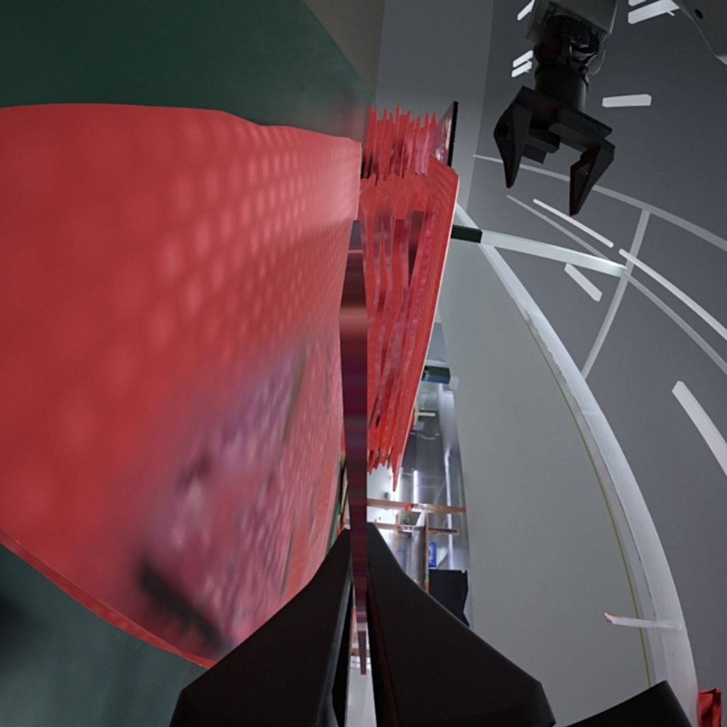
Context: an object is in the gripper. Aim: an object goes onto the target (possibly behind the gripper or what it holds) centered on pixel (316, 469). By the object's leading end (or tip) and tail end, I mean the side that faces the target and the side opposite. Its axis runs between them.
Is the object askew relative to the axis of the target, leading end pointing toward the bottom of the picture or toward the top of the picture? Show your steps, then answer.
Leading end at (356, 482)
10 mm back along its center line: (375, 481)
If it were straight, that would be at (375, 484)
The difference has a component of 2.8 px toward the top of the picture
At about 1.92 px/mm, that's 2.8 / 1.92 = 1.5 mm
Its tail end leans asin(1.5 / 10) = 9° that way, so its leading end points toward the bottom of the picture
Final answer: down
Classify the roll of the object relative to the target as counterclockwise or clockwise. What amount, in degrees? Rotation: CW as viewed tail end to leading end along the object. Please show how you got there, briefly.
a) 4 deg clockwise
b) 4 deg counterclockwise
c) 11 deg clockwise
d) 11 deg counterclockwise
Across its leading end, its midline runs from (356, 393) to (357, 632)
Matched to the target, that would run from (356, 386) to (357, 635)
So it's rolled about 4° clockwise
Final answer: a
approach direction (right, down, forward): [-0.99, -0.13, 0.04]
